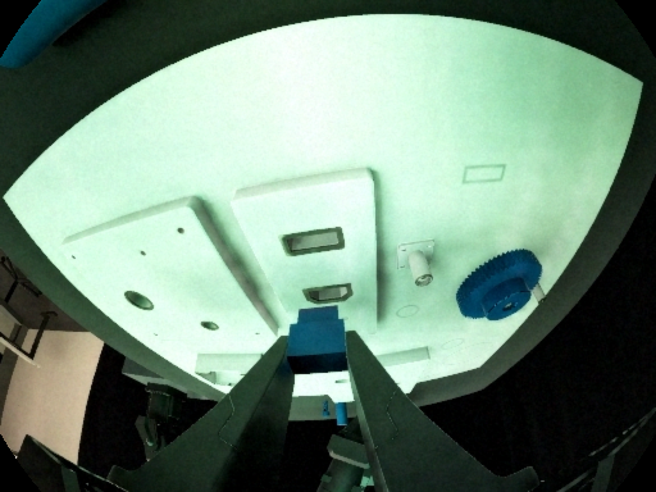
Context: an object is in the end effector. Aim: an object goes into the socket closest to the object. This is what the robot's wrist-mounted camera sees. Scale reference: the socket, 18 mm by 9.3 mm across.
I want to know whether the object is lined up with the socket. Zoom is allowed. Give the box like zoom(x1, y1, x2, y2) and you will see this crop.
zoom(180, 210, 380, 410)
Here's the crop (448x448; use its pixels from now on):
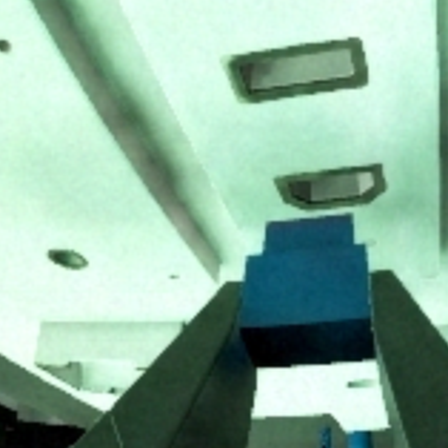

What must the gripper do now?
Swing the object's tail end 17° further from the camera, pivoting on its leading end. Shift the object 4.3 mm to the right and 9.7 mm further from the camera. Then slide it straight in.
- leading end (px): [312, 232]
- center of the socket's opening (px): [331, 190]
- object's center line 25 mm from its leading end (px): [309, 337]
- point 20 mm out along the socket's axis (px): [336, 271]
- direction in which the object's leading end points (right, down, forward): [-0.01, -0.47, 0.88]
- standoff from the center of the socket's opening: 16.1 mm
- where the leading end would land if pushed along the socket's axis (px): [310, 164]
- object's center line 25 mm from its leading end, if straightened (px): [316, 357]
